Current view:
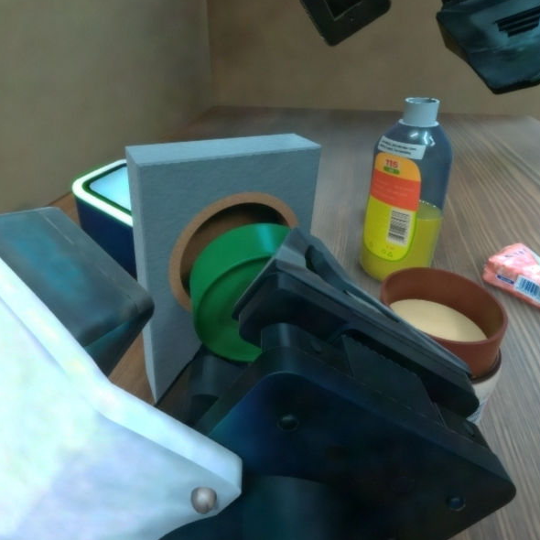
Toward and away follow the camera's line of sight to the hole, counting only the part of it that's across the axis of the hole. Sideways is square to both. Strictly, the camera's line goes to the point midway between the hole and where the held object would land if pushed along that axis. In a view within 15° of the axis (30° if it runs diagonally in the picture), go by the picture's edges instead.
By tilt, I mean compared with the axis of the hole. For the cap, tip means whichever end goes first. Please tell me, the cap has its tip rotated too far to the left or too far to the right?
Too far to the right.
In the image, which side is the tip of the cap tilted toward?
Right
